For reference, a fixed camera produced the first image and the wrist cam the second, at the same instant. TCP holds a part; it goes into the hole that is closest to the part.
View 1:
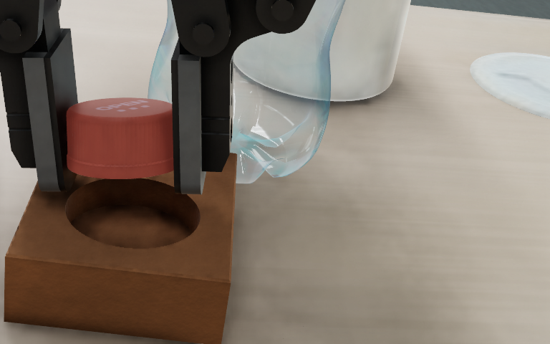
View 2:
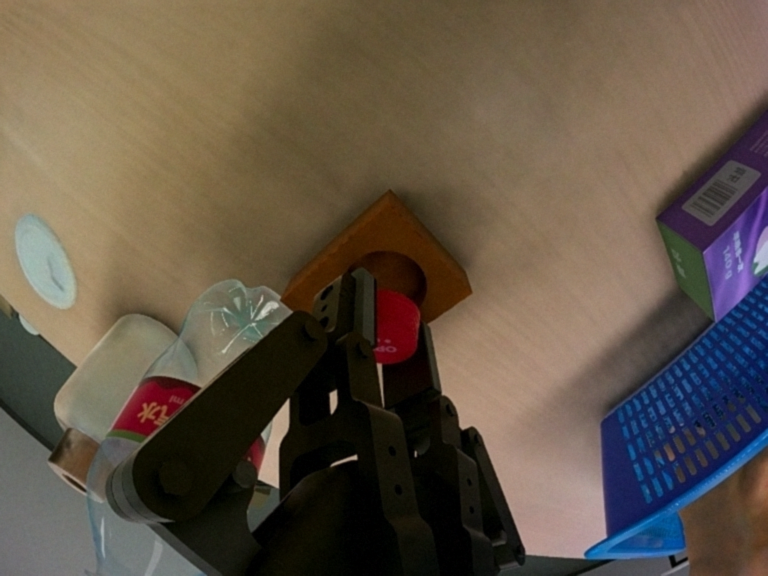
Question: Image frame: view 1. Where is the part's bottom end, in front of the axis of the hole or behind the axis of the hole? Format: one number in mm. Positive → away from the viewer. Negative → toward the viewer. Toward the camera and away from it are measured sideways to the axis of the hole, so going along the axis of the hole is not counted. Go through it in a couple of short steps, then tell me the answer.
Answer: View 1: leading end at [124, 164], hole at [133, 210]
View 2: leading end at [383, 314], hole at [385, 288]
Let g be the gap along the axis, d the offset away from view 1's camera, and s the offset to the right in view 1
s ≈ -3.4 mm
In view 1 it looks 11.7 mm out along the axis: 0.85 g + 0.53 d = 11.7
In view 2 it looks 0.1 mm across the axis (right is positive): -0.64 d - 0.77 s = 0.1
Solving: g = 11.3 mm, d = 3.9 mm
Final answer: 3.9
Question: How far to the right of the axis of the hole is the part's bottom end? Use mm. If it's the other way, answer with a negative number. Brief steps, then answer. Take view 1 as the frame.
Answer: Leading end at [124, 164], hole at [133, 210]
Gap along the axis ≈ 11.3 mm
Pushed straight in, it lands at [121, 201]
Its miss has a component of 13.0 px to the left
Scale that way ≈ 3.86 px/mm
Offset = 13.0 / 3.86 = 3.4 mm
Final answer: -3.4
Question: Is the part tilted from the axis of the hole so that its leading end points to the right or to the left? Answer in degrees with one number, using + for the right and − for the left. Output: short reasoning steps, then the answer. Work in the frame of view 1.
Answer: Leading end at [124, 164]
10 mm back along its center line: [123, 126]
If it were straight, that would be at [127, 129]
The difference has a component of 4.4 px to the left
At about 3.99 px/mm, that's 4.4 / 3.99 = 1.1 mm
Its tail end leans asin(1.1 / 10) = 6° that way, so its leading end points to the right
Final answer: 6
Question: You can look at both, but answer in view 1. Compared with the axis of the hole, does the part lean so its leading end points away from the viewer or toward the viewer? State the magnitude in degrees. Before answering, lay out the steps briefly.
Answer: Leading end at [124, 164]
10 mm back along its center line: [123, 126]
If it were straight, that would be at [127, 129]
The difference has a component of 4.3 px away from the viewer
At about 1.78 px/mm, that's 4.3 / 1.78 = 2.4 mm
Its tail end leans asin(2.4 / 10) = 14° that way, so its leading end points toward the viewer
Final answer: 14 degrees toward
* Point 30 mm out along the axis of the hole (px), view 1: [143, 106]
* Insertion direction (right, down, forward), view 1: [-0.15, 0.87, 0.47]
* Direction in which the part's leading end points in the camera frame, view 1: [-0.02, 0.96, 0.26]
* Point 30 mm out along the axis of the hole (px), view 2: [382, 334]
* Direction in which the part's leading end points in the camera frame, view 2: [0.12, -0.72, 0.69]
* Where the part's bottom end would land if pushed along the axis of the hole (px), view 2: [384, 298]
